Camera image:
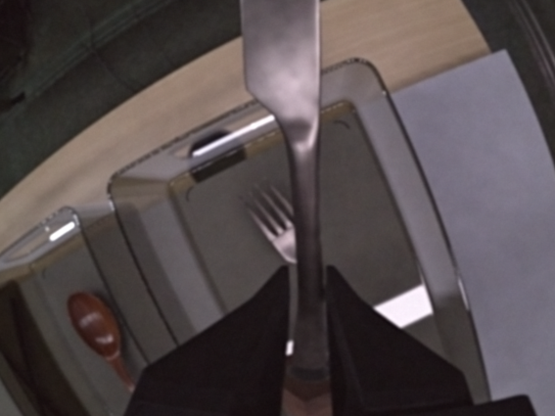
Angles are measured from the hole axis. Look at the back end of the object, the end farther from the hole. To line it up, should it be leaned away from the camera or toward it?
Toward it

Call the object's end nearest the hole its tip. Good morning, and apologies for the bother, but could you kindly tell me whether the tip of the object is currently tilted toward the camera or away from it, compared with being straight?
Toward

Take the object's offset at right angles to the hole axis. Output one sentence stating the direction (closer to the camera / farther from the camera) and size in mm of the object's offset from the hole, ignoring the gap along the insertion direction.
The object is 2.9 mm closer to the camera.
